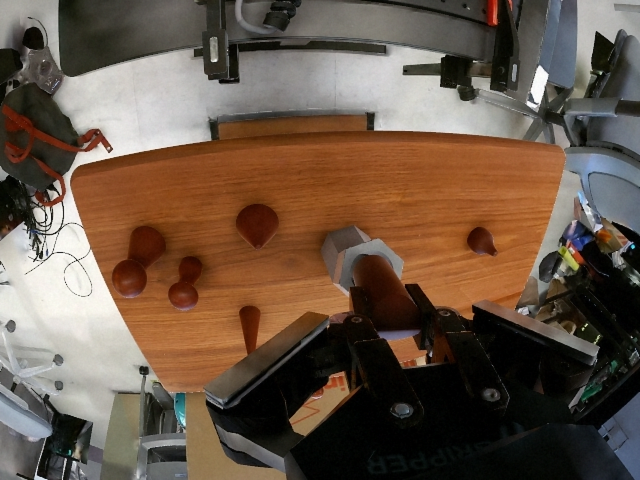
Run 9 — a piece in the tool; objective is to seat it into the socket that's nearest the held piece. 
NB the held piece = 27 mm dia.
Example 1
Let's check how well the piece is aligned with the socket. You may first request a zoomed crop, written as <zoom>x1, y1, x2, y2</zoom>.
<zoom>290, 190, 470, 370</zoom>
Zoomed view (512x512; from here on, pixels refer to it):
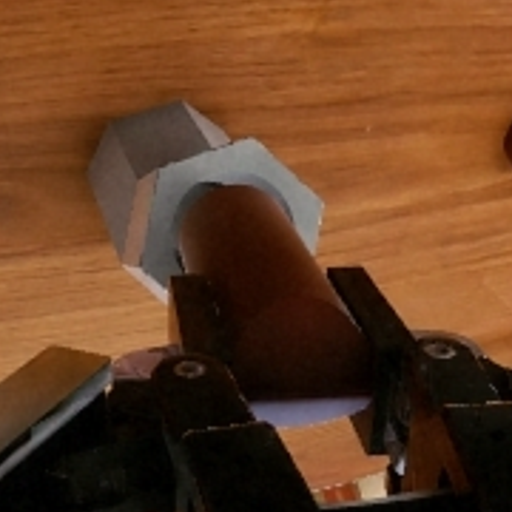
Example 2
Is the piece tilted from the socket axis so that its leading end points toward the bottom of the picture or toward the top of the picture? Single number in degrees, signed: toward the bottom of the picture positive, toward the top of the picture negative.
-22
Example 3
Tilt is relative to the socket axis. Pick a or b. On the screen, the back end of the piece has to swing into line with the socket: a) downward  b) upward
b
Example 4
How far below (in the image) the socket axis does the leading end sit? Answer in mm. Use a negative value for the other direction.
0.8
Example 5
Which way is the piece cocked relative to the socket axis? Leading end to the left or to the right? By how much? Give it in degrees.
Right, 3 degrees
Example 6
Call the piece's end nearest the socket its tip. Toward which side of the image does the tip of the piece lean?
Right
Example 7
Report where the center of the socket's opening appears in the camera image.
[234, 234]
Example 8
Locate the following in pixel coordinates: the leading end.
[234, 237]
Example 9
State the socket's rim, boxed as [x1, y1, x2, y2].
[171, 170, 295, 298]
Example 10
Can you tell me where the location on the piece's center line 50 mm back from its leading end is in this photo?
[274, 330]
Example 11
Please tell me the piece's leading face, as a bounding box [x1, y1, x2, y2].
[178, 183, 288, 288]
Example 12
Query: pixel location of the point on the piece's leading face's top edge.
[236, 183]
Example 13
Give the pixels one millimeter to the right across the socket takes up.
3.8
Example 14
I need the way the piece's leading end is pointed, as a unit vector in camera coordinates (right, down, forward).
[0.01, -0.25, 0.97]
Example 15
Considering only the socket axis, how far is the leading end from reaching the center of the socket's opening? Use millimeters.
Hard to tell when looking along the axis: roughly 0 to 21 mm. A look from the side would settle it.
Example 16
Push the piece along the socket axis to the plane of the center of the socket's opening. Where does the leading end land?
[223, 237]
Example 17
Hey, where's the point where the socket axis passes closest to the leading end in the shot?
[244, 233]
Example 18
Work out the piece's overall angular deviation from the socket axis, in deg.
22 degrees
